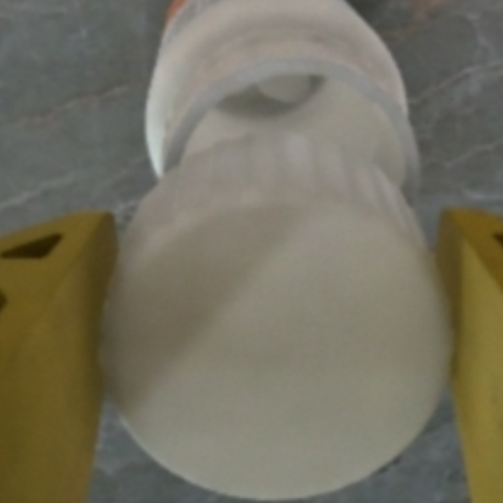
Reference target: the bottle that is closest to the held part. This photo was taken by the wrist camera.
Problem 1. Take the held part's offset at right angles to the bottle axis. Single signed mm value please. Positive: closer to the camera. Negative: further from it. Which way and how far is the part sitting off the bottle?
-11.4
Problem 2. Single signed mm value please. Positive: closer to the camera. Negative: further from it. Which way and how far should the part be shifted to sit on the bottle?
11.4
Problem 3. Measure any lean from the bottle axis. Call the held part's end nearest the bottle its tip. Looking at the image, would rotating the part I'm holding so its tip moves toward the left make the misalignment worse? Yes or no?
No
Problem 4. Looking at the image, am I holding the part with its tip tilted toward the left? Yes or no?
No
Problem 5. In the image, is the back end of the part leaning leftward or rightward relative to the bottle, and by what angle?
Leftward, 3.0°
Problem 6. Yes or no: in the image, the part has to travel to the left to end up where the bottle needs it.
No
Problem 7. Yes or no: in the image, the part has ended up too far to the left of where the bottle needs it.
Yes
